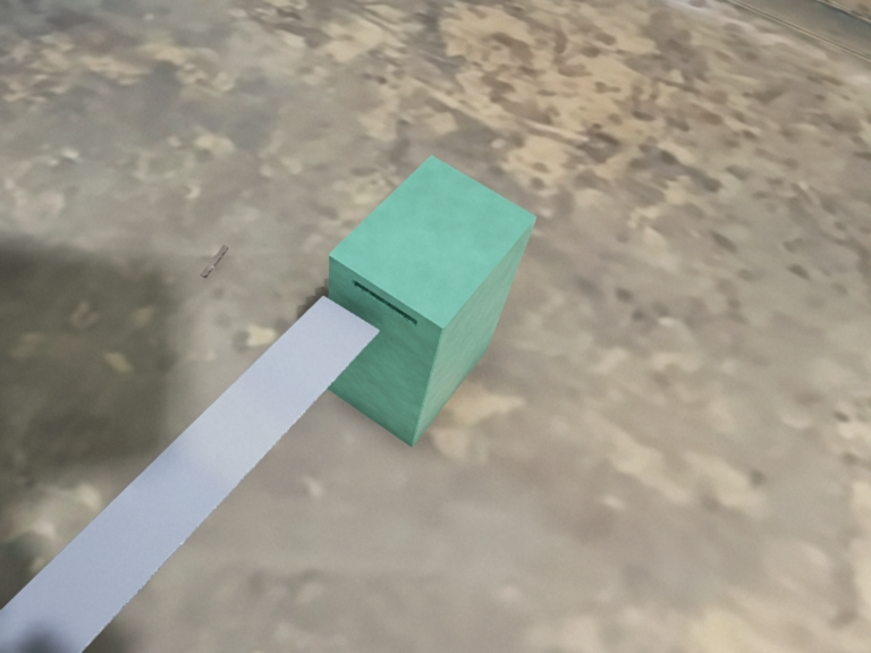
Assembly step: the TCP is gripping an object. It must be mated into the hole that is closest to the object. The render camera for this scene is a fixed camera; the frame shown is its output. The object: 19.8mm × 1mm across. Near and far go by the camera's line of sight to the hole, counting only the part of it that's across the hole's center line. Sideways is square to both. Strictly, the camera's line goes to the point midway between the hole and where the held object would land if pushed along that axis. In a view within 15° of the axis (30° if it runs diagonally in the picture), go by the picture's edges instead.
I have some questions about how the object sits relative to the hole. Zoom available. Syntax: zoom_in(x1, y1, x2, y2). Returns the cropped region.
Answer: zoom_in(160, 230, 500, 570)
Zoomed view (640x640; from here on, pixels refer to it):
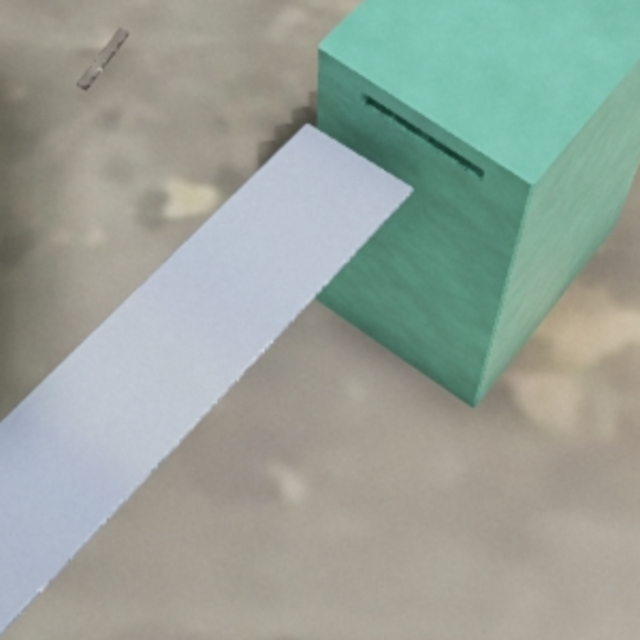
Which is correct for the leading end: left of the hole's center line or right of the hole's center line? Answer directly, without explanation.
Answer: left
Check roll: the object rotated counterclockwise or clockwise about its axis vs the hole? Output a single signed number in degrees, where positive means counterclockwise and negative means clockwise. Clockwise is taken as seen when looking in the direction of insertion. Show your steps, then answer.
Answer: Across its leading end, its midline runs from (307, 124) to (412, 189)
Matched to the hole, that would run from (307, 121) to (412, 192)
So it's rolled about 5° counterclockwise
=> 5
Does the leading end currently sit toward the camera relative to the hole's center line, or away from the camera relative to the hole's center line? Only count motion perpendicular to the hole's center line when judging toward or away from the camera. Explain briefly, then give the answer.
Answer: Leading end at (359, 156), hole at (421, 136)
Gap along the axis ≈ 4.4 mm
Pushed straight in, it lands at (377, 137)
Its miss has a component of 30.5 px away from the camera
Scale that way ≈ 3.33 px/mm
Offset = 30.5 / 3.33 = 9.2 mm
=> away
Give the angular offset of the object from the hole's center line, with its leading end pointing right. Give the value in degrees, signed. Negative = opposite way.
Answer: 1
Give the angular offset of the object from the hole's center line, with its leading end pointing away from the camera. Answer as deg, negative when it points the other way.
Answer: -1
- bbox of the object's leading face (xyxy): [307, 122, 412, 191]
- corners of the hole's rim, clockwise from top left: (361, 91), (484, 170), (482, 181), (360, 103)
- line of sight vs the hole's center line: 60°
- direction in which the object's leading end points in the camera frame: [0.57, -0.65, 0.50]
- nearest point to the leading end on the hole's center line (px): (402, 156)
